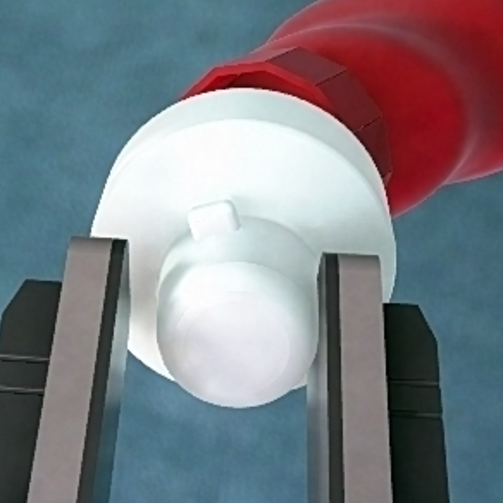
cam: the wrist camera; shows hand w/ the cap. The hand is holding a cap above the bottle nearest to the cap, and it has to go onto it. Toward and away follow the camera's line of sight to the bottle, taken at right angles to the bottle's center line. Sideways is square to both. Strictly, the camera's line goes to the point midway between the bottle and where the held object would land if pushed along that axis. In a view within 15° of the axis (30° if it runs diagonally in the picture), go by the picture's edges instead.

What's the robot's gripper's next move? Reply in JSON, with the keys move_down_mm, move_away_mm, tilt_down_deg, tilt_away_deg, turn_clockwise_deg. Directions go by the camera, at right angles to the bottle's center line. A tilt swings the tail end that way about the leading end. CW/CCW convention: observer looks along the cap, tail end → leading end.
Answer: {"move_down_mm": -5.7, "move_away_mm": 5.9, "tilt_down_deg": -19, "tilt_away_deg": 18, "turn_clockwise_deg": 0}

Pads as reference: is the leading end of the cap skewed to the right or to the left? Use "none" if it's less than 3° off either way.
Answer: none
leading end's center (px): (244, 223)
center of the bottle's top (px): (258, 171)
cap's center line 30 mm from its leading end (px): (238, 323)
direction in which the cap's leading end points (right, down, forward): [0.03, -0.42, 0.91]
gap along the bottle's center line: 20.7 mm
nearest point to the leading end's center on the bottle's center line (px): (196, 209)
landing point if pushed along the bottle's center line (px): (303, 184)
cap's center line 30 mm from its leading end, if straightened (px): (136, 296)
